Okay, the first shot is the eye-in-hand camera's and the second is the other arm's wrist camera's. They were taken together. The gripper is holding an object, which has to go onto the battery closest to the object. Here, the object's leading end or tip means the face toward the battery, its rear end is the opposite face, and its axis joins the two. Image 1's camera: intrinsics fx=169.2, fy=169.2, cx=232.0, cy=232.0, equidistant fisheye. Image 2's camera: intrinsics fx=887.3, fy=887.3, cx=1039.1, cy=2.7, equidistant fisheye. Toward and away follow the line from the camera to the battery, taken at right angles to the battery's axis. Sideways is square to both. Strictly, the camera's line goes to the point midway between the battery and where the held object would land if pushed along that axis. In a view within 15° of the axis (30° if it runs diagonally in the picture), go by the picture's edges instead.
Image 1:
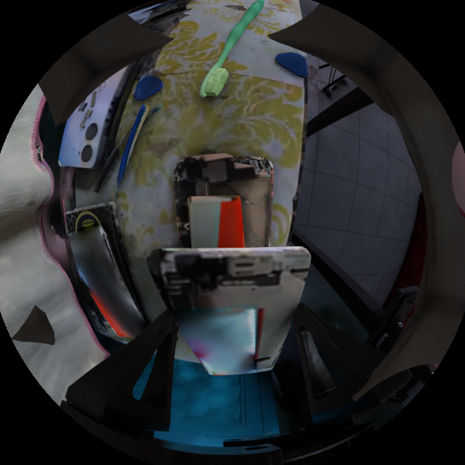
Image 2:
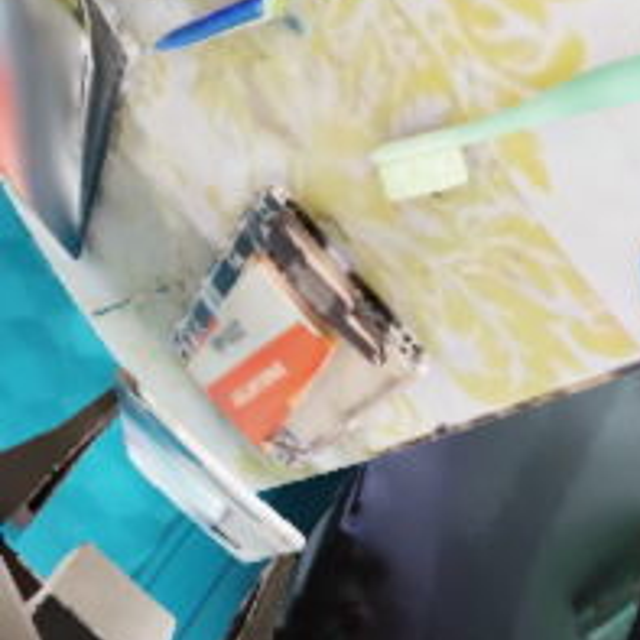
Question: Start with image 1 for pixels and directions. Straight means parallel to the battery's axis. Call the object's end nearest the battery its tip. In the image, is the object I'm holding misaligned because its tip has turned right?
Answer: No

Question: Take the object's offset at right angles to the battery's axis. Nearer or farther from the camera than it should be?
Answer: farther

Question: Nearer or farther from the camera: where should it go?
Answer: nearer

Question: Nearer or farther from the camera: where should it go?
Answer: nearer

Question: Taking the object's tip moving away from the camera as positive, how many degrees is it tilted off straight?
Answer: -8°

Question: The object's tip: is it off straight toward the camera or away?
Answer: Toward, by 8°.

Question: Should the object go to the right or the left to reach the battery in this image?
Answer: The left

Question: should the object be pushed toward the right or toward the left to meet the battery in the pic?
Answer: toward the left

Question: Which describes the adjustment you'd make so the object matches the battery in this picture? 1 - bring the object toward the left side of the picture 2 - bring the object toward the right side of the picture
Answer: 1
